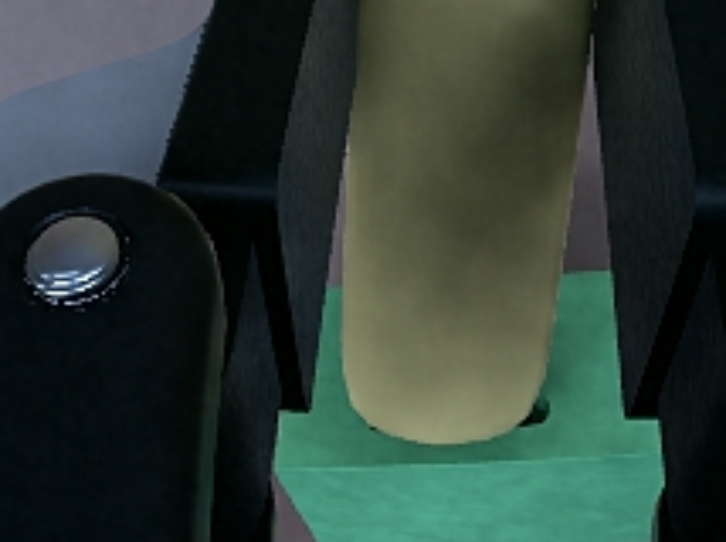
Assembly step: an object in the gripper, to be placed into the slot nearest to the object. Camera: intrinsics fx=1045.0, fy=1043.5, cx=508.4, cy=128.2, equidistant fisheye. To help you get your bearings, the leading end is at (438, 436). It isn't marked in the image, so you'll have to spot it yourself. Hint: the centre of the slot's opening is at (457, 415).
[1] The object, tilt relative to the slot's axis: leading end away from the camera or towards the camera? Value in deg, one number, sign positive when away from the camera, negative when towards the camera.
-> 4
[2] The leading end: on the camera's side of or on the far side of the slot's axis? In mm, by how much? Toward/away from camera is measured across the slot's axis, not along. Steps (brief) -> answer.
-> Leading end at (438, 436), slot at (457, 415)
Gap along the axis ≈ 2.5 mm
Pushed straight in, it lands at (441, 444)
Its miss has a component of 24.2 px towards the camera
Scale that way ≈ 6.27 px/mm
Offset = 24.2 / 6.27 = 3.9 mm
Final answer: camera's side, 3.9 mm
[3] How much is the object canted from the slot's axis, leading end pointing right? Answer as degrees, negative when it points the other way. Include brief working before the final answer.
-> Leading end at (438, 436)
50 mm back along its center line: (461, 191)
If it were straight, that would be at (361, 184)
The difference has a component of 93.7 px right
At about 10.43 px/mm, that's 93.7 / 10.43 = 9.0 mm
Its back end leans asin(9.0 / 50) = 10° that way, so its leading end points left
Final answer: -10
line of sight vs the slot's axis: 31°
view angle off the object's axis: 28°
